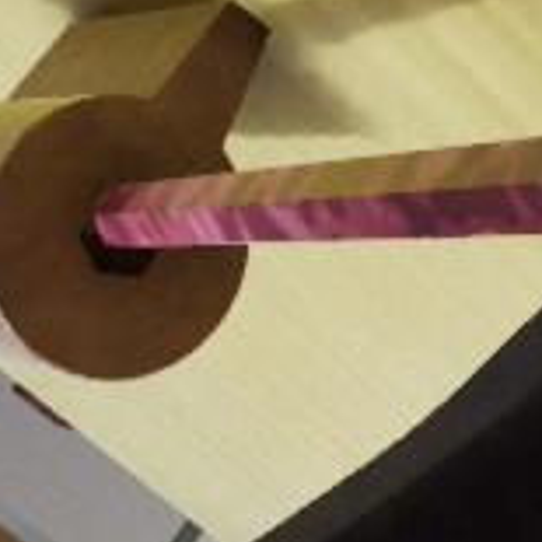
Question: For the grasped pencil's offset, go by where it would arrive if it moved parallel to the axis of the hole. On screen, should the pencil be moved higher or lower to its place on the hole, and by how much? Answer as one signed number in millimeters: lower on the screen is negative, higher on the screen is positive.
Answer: -2 mm
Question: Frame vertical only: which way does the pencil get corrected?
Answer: Toward the bottom
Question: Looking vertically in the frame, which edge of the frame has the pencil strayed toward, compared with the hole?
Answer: The top edge
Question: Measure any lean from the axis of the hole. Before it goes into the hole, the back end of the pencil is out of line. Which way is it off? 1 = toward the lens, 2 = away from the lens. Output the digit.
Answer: 1
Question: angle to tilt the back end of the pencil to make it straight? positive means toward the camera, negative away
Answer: -7°
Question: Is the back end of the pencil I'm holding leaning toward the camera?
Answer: Yes.
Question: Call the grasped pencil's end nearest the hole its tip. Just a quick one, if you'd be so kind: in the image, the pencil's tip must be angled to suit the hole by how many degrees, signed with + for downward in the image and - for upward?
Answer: -2°
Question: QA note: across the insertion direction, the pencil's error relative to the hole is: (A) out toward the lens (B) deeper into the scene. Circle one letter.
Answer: A
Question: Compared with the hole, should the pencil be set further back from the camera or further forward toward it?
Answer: Further back
